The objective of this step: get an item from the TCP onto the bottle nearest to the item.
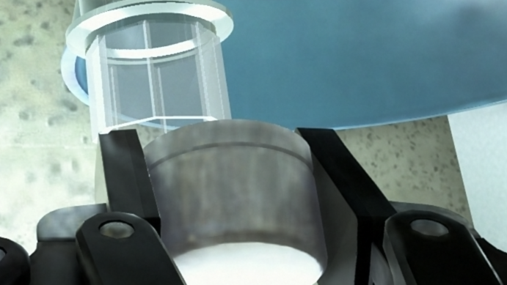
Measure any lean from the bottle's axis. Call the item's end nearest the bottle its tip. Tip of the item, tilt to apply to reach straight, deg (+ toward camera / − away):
13.2°

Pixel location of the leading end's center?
(221, 159)

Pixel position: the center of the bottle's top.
(161, 135)

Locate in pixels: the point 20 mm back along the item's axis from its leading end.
(234, 265)

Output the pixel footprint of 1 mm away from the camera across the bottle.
1.3

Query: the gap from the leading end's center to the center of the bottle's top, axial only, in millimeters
6.4 mm

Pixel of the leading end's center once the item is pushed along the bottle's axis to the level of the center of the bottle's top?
(216, 125)
